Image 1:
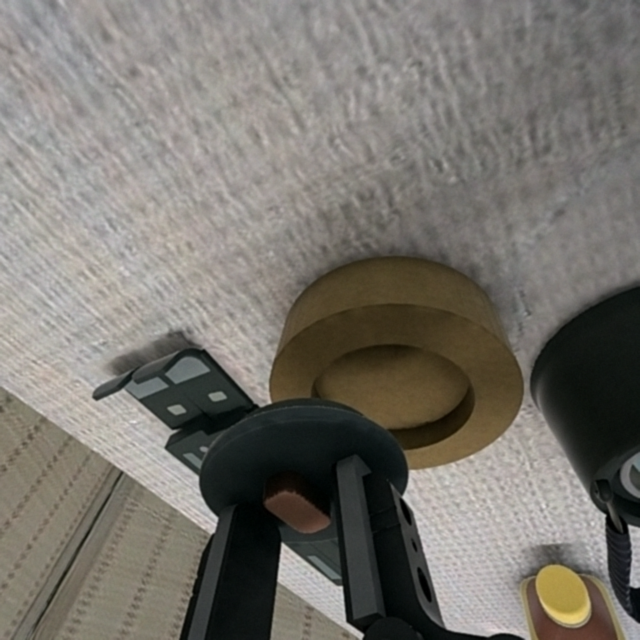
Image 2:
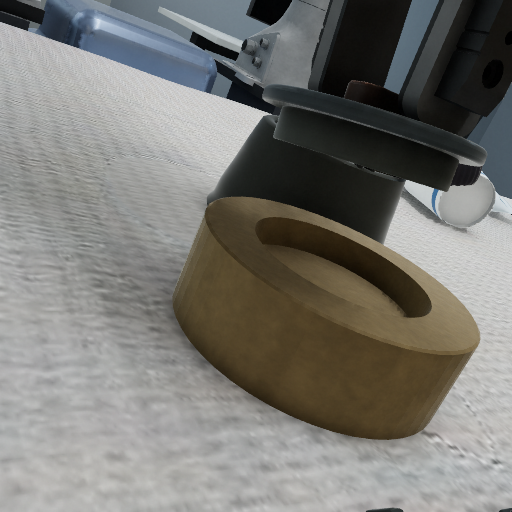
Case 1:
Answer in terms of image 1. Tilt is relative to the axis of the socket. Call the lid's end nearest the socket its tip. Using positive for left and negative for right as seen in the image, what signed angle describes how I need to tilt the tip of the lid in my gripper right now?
-9°
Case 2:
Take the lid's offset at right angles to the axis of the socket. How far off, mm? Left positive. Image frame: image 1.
29 mm
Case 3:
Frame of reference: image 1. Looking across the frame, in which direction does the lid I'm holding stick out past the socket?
To the left.
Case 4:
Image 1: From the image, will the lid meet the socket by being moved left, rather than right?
No
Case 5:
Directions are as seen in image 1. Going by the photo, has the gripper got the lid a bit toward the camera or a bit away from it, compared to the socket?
A bit toward the camera, 17 mm.
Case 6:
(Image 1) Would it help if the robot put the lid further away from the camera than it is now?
Yes
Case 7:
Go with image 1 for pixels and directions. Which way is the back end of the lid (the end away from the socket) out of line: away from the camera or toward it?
Toward it
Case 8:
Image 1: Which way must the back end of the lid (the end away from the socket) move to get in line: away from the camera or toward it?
Away from the camera
